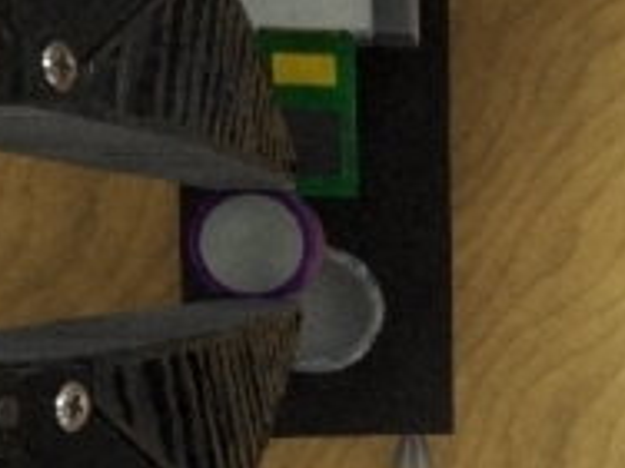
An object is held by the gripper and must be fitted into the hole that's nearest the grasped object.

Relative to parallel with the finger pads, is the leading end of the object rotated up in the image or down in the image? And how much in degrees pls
0 degrees
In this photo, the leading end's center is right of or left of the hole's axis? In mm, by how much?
left, 4 mm
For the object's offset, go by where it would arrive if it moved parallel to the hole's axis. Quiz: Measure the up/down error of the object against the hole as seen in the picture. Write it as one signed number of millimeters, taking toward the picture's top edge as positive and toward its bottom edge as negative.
+11 mm
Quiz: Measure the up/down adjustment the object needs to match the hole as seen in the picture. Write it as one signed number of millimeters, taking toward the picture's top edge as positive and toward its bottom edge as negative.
-11 mm
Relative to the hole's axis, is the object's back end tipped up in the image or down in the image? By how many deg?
0 degrees
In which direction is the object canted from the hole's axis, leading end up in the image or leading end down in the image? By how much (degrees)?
0 degrees
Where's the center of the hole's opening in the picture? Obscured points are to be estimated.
(315, 309)
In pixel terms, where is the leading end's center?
(265, 244)
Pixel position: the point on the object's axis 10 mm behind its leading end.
(252, 243)
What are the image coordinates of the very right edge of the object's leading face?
(325, 244)
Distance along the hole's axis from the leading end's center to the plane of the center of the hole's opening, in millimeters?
Unclear from nearly end-on: probably 22 to 48 mm. A side view would settle it.
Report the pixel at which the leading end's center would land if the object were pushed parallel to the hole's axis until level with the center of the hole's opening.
(292, 247)
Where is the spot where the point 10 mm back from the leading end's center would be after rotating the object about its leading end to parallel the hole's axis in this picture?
(254, 243)
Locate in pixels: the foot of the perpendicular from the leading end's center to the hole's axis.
(291, 315)
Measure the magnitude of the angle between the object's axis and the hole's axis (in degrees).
2 degrees
